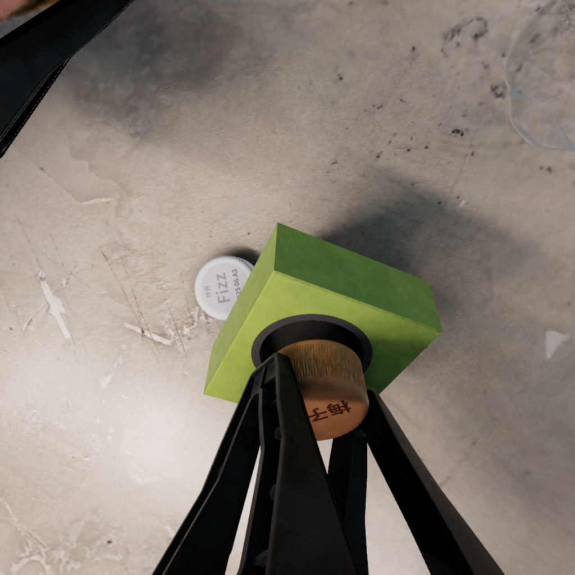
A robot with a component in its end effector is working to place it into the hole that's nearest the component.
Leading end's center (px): [312, 372]
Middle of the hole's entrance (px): [311, 356]
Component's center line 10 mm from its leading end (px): [315, 399]
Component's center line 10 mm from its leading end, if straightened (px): [313, 400]
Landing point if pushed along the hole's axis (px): [312, 357]
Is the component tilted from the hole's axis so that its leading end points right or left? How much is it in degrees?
4.5 deg left
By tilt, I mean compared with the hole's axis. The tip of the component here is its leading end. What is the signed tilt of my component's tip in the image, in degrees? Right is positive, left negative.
-4.5°
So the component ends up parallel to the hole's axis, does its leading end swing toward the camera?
Yes
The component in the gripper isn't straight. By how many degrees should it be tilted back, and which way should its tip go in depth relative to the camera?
1.6°, tip toward the camera
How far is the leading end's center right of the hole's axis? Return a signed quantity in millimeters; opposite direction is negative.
+0.4
